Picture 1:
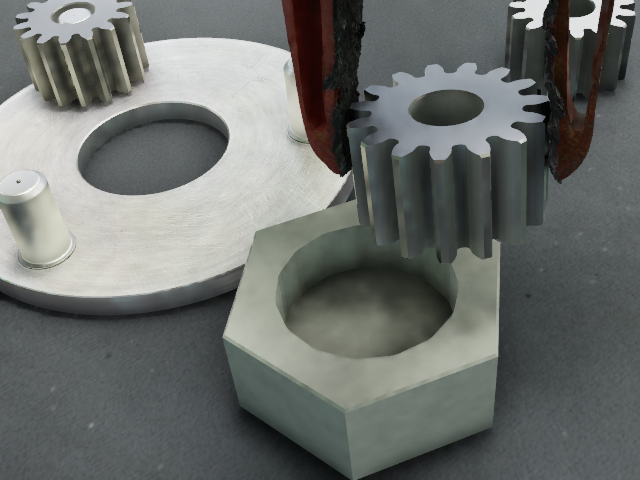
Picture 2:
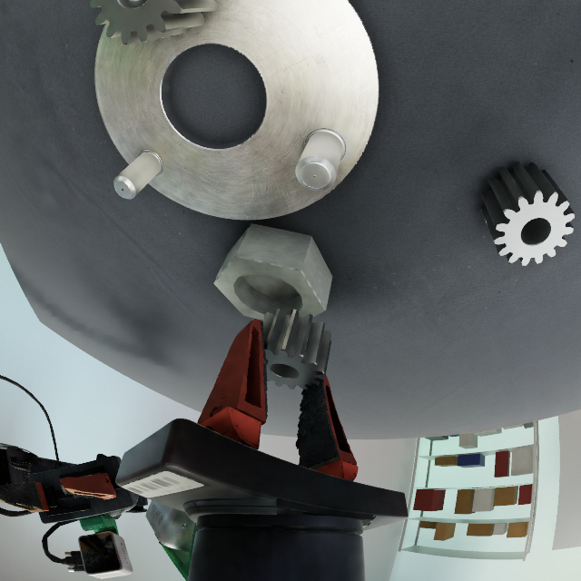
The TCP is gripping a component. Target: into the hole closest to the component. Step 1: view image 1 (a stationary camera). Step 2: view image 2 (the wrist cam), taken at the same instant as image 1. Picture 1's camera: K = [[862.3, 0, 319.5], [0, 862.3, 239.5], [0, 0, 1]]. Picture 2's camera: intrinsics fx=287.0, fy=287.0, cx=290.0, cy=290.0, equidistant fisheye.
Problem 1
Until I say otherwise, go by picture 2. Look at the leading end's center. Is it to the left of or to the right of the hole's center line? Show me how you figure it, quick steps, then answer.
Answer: Leading end at (294, 333), hole at (267, 297)
Gap along the axis ≈ 18.3 mm
Pushed straight in, it lands at (301, 306)
Its miss has a component of 35.7 px to the right
Scale that way ≈ 1.66 px/mm
Offset = 35.7 / 1.66 = 21.5 mm
So: Right

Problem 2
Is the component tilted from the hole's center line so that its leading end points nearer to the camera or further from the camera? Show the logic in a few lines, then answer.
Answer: If it were straight, the component would be seen about 63° from end-on
It's seen about 55° from end-on
Its tail end leans 63 - 55 = 8° nearer to the camera, so its leading end points further from the camera
So: Further
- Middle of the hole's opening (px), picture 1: (366, 286)
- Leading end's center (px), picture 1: (451, 206)
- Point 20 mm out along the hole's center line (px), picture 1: (361, 224)
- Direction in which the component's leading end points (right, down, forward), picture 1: [0.13, 0.80, 0.59]
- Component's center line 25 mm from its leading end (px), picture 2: (284, 370)
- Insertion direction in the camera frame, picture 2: [0.24, -0.78, 0.58]
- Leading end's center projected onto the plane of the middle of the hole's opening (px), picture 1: (450, 263)

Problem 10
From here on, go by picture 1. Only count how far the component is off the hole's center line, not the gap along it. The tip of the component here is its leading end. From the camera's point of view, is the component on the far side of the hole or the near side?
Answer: The far side

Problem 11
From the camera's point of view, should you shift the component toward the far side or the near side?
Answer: The near side
